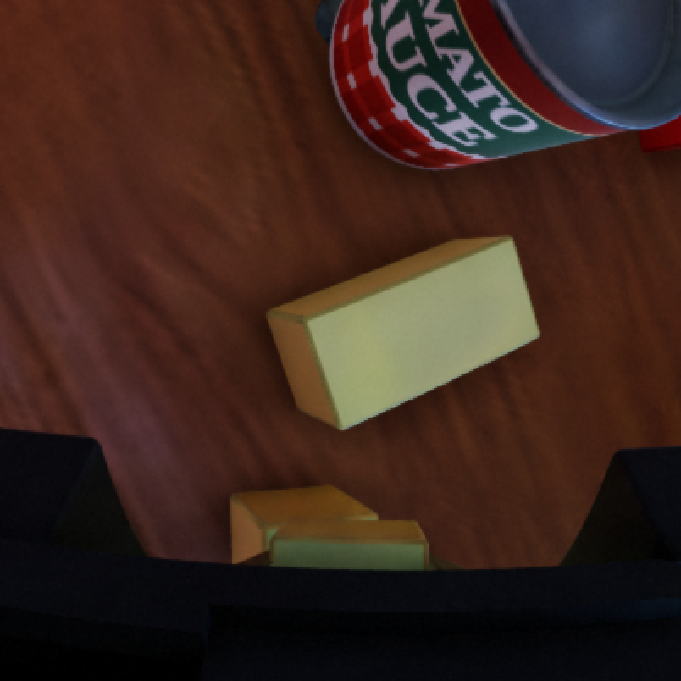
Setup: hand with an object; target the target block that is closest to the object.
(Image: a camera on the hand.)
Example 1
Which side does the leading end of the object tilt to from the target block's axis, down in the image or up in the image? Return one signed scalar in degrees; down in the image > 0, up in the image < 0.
+10.1
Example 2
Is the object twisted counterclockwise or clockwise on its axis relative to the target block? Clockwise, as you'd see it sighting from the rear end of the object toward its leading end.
clockwise
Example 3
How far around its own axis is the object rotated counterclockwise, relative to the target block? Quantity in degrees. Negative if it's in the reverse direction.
-2.8
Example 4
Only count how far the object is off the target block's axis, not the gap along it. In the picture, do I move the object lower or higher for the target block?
Move it lower in the picture.
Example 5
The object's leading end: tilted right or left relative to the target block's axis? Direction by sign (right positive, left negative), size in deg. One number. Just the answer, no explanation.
+23.0
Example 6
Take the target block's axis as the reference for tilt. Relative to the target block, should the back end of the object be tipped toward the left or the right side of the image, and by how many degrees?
Toward the right side, 23.0 degrees
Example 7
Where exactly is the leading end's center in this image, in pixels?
(350, 584)
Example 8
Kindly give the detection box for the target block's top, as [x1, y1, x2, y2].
[261, 512, 380, 639]
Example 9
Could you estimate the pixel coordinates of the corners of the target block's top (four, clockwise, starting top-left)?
(261, 525), (380, 512), (378, 620), (264, 639)
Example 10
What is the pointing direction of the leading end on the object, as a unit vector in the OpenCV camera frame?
[0.00, 0.26, 0.97]
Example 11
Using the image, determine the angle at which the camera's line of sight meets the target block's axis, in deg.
30.3°
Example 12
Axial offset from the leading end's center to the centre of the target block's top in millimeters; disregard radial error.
16.3 mm
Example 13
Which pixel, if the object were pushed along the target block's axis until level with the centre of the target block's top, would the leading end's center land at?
(323, 560)
